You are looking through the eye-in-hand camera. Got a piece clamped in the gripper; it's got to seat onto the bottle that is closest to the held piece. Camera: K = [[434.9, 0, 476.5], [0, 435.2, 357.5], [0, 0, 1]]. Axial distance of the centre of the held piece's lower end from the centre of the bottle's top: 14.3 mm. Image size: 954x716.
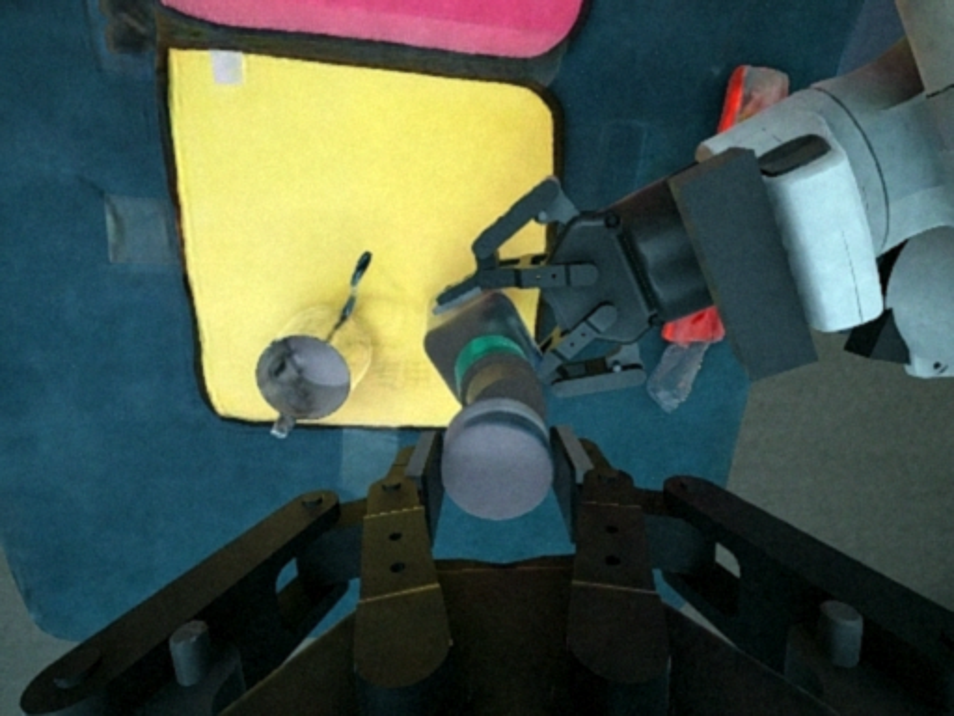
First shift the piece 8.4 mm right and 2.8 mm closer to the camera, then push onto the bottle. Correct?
No. Swing the piece's rear end 6° right, pivoting on its leading end. Then make that move, and guide it straight on.
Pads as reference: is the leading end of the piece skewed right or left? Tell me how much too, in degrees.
0°
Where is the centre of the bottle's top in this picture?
[509, 414]
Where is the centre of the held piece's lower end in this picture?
[496, 443]
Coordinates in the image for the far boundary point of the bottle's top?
[519, 446]
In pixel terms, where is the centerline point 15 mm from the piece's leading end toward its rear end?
[497, 466]
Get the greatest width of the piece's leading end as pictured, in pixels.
104
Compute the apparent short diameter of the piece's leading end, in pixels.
91
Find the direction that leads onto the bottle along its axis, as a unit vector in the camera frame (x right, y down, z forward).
[-0.09, -0.31, 0.95]
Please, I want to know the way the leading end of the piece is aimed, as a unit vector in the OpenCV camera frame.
[0.02, -0.33, 0.94]
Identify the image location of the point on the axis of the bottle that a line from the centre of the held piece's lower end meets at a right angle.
[515, 430]
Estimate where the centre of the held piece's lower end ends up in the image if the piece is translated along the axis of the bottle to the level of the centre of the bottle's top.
[491, 426]
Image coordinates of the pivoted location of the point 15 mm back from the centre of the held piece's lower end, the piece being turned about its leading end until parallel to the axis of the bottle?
[501, 465]
